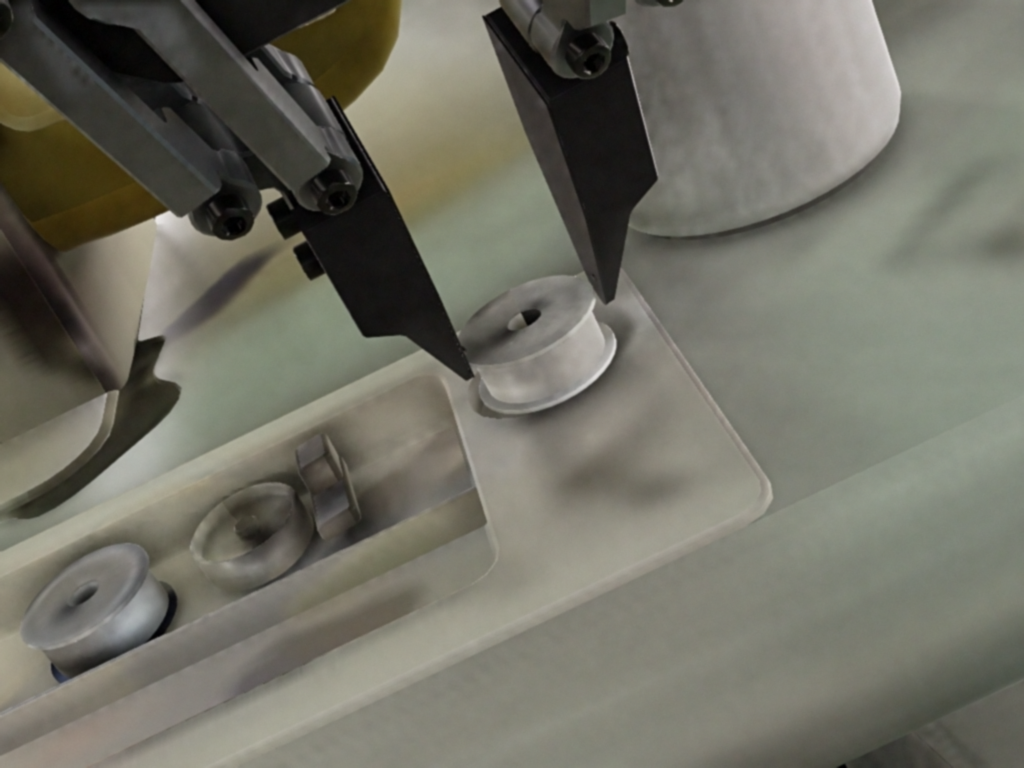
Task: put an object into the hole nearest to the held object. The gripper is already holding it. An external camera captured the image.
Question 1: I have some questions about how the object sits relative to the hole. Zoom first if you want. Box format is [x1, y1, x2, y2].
[440, 200, 790, 550]
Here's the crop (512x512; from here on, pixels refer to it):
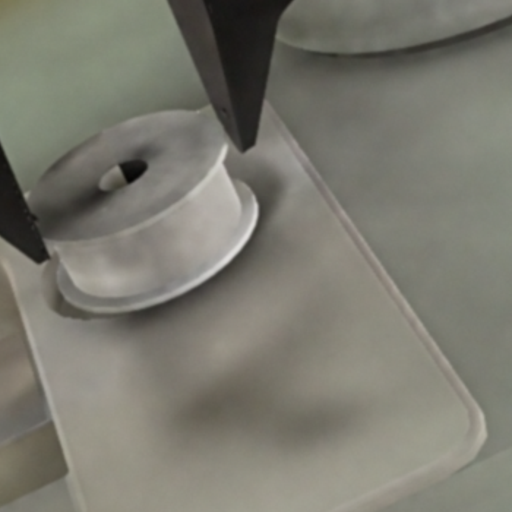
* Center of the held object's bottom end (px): (158, 245)
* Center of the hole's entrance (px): (142, 247)
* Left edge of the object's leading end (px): (61, 293)
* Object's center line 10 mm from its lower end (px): (125, 178)
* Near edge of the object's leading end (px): (182, 295)
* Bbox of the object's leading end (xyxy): [59, 180, 258, 314]
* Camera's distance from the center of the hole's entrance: 23.4 cm
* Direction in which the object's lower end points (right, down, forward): [0.40, 0.78, 0.49]
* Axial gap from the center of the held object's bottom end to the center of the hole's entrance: 1.8 mm
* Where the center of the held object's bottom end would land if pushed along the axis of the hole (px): (163, 257)
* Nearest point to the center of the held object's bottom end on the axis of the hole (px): (137, 236)
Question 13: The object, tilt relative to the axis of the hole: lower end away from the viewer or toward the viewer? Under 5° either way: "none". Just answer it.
none
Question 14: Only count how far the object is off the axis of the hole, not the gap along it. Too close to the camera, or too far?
Too close.
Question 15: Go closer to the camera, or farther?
Farther.
